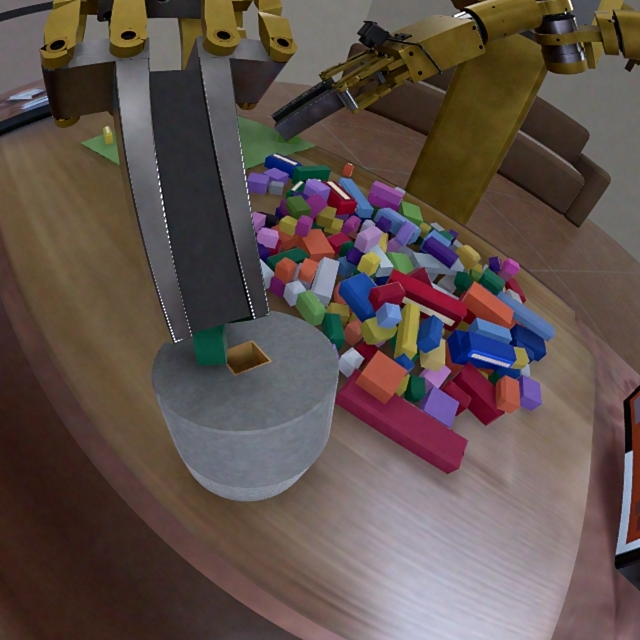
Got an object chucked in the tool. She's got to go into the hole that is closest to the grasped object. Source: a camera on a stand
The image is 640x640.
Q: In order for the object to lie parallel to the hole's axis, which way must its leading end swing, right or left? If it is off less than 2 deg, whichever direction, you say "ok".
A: ok
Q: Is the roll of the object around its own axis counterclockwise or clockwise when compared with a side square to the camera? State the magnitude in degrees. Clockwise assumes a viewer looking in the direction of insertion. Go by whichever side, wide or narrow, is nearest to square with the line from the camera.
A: clockwise, 11 deg
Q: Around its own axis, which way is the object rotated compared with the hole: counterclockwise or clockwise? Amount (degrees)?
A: clockwise, 28 deg
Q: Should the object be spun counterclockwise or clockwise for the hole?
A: Counterclockwise
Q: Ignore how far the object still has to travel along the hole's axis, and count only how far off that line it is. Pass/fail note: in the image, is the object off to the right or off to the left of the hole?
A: Off to the left
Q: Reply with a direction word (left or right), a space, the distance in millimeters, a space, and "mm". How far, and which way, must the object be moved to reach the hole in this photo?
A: right 8.7 mm
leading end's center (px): (213, 355)
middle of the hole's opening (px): (244, 356)
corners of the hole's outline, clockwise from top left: (219, 352), (251, 341), (269, 360), (235, 374)
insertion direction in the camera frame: [-0.07, 0.84, 0.53]
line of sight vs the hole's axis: 51 deg
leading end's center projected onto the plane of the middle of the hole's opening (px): (214, 361)
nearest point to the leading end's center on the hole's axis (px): (243, 350)
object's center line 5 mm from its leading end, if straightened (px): (211, 341)
